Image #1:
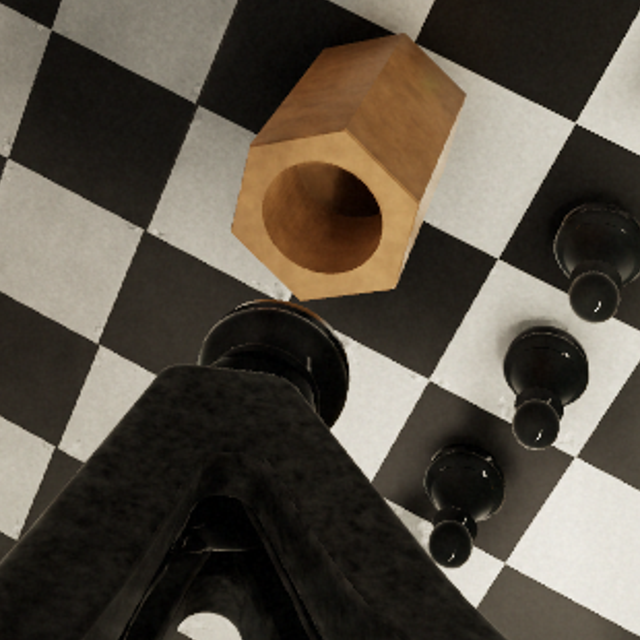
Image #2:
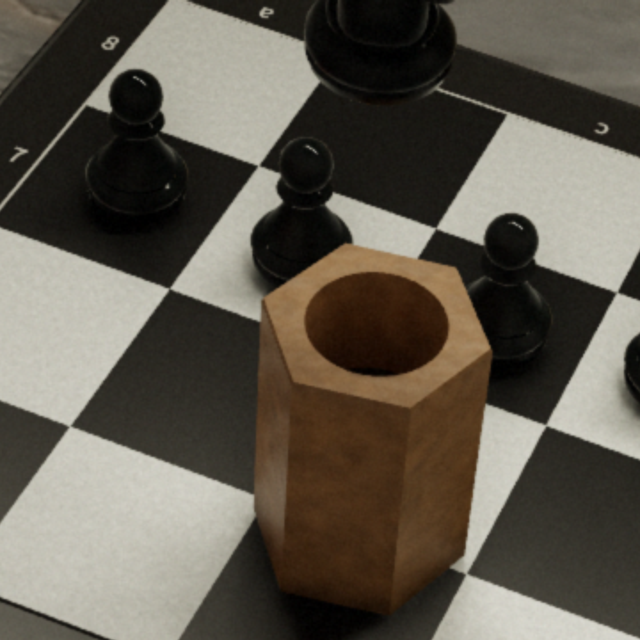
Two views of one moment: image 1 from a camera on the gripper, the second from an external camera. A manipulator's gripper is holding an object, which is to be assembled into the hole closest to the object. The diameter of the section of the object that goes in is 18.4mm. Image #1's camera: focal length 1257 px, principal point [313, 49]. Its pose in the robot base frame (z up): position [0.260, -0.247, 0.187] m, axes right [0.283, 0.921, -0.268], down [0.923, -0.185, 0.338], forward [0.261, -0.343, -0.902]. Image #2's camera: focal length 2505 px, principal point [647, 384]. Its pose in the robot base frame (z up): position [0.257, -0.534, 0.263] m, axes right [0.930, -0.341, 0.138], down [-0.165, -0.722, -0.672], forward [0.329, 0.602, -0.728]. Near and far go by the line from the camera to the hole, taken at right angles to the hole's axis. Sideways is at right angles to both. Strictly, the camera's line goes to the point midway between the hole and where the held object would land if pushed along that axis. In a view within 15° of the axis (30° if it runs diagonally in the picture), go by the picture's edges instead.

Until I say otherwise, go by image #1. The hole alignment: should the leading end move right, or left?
left
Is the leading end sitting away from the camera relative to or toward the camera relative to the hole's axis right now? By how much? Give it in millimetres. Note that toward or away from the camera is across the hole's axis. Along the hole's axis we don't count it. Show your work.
Image #1: leading end at [281, 358], hole at [321, 218]
Image #2: leading end at [378, 61], hole at [377, 323]
Let g be the gap along the axis, d the offset away from image #1's camera, and s the offset to the right in image #1
s ≈ 4.3 mm
In image #1 it looks 17.1 mm out along the axis: 0.53 g + 0.85 d - 0.02 s = 17.1
In image #2 it looks 31.9 mm out along the axis: 0.69 g - 0.27 d + 0.67 s = 31.9
Solving: g = 40.2 mm, d = -4.8 mm
=> toward, 4.8 mm
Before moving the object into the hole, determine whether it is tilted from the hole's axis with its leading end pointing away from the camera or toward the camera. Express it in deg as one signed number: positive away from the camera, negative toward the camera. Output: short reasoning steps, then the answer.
Leading end at [281, 358]
30 mm back along its center line: [197, 528]
If it were straight, that would be at [194, 525]
The difference has a component of 1.6 px away from the camera
At about 7.41 px/mm, that's 1.6 / 7.41 = 0.2 mm
Its back end leans asin(0.2 / 30) = 0° that way
=> 0
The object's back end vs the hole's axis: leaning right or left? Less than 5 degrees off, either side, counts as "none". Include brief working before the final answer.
Leading end at [281, 358]
30 mm back along its center line: [197, 528]
If it were straight, that would be at [194, 525]
The difference has a component of 3.9 px right
At about 10.0 px/mm, that's 3.9 / 10.0 = 0.4 mm
Its back end leans asin(0.4 / 30) = 1° that way, so its leading end points left
=> none
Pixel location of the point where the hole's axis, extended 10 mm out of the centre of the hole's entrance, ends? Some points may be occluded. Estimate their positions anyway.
[303, 250]
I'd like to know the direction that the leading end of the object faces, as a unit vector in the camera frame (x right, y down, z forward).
[0.26, -0.35, 0.90]
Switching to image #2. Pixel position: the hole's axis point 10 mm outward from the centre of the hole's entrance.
[381, 270]
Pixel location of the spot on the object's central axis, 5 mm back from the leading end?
[381, 29]
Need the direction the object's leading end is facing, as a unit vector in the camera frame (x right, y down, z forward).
[-0.15, 0.68, 0.72]
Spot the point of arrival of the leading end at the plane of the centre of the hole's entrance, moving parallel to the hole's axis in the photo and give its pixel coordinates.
[360, 290]
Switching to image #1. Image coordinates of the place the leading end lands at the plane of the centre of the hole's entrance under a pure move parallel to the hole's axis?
[359, 209]
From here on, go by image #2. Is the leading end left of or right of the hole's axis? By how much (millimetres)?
left, 2.6 mm
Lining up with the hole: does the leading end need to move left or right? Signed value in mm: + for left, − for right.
-2.6
